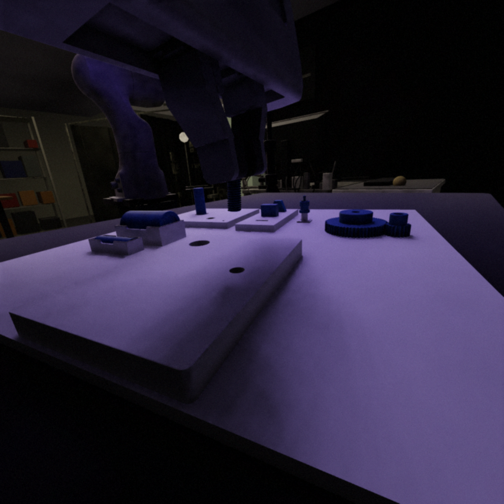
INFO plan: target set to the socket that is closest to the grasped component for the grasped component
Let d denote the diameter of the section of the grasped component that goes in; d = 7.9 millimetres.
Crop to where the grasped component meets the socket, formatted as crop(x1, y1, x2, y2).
crop(150, 160, 280, 290)
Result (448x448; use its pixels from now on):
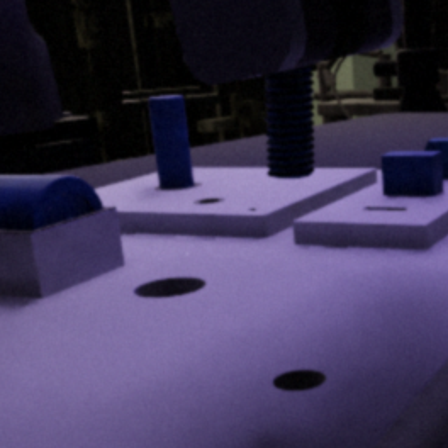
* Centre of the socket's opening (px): (299, 379)
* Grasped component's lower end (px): (290, 173)
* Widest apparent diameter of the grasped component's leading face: 47 px
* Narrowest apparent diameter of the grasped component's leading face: 10 px
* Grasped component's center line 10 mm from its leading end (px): (289, 112)
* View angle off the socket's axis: 68°
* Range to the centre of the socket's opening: 14.6 cm
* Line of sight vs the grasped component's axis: 78°
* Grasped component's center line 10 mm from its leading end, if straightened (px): (285, 112)
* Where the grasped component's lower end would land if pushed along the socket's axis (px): (306, 363)

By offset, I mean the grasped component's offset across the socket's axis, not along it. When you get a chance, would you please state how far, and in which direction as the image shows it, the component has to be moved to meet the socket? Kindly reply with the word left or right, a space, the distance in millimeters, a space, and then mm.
left 1.6 mm

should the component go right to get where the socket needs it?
no

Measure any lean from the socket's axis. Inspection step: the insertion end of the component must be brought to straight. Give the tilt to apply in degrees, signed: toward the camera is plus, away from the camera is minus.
4°

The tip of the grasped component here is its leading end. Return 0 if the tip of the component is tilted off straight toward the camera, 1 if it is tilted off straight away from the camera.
1

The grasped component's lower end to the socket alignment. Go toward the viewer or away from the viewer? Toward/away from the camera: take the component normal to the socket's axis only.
Toward

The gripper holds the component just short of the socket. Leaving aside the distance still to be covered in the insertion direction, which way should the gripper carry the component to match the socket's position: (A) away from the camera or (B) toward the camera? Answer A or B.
B
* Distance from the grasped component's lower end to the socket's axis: 7.3 mm
